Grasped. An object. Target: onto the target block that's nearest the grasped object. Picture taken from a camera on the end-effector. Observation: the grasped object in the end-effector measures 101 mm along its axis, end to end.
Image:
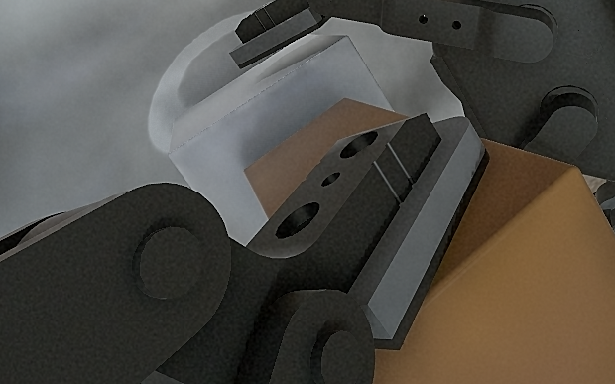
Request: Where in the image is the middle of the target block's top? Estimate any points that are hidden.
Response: (317, 174)
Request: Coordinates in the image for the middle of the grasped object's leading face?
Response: (342, 202)
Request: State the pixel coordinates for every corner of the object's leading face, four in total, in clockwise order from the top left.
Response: (241, 169), (345, 96), (431, 231), (339, 307)
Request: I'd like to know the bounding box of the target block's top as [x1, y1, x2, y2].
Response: [164, 32, 444, 317]
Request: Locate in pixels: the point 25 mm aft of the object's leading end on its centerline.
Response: (370, 228)
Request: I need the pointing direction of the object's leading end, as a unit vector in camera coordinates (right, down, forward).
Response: [-0.32, -0.03, 0.95]
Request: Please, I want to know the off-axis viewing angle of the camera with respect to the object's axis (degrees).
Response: 23.4
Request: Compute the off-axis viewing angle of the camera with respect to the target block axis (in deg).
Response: 20.1
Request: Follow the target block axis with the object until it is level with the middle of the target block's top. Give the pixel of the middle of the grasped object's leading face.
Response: (335, 195)
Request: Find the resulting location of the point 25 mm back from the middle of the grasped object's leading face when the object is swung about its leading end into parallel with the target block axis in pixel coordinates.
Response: (368, 231)
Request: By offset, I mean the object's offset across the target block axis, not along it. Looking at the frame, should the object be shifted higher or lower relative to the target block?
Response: Higher
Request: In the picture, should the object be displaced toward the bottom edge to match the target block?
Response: No
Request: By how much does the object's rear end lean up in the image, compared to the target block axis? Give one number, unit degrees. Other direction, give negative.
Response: +1.6
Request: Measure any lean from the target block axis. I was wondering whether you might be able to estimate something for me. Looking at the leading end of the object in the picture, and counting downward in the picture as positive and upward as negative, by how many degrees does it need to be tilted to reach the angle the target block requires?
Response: -1.6°
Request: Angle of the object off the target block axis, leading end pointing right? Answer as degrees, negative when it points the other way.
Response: -0.8
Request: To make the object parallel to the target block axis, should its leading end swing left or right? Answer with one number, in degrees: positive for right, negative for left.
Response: +0.8
